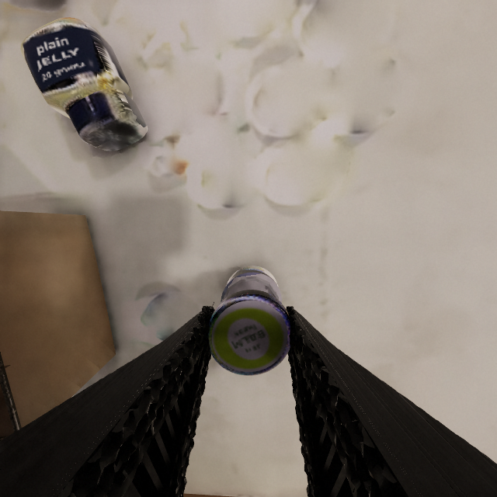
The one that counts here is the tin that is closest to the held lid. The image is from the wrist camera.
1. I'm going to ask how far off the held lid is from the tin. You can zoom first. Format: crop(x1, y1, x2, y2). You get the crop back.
crop(170, 230, 320, 380)
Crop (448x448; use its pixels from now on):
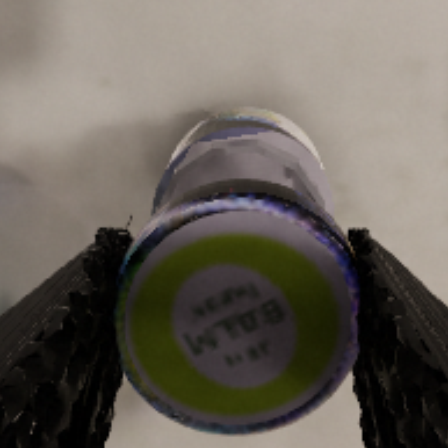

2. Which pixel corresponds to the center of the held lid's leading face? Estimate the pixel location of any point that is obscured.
(237, 296)

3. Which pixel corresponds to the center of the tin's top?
(241, 228)

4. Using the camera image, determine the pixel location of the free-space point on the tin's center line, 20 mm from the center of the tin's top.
(238, 284)

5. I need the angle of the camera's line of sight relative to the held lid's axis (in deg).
32°

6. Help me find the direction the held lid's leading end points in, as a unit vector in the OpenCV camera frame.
[0.03, -0.12, 0.99]

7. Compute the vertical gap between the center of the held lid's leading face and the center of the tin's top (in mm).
19.7 mm

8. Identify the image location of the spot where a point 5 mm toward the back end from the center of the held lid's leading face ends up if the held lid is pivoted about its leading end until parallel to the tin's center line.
(236, 315)

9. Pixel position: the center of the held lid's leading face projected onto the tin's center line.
(238, 283)

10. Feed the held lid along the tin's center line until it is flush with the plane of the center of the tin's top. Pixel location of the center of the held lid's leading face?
(240, 239)

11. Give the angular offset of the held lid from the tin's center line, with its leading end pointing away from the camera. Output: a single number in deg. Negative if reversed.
+1

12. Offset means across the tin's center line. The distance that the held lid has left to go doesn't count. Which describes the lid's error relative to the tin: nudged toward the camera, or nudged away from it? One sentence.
It's nudged away from the camera.

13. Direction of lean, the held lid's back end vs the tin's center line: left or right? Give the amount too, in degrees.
0°

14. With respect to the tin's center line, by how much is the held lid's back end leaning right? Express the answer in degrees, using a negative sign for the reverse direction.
0
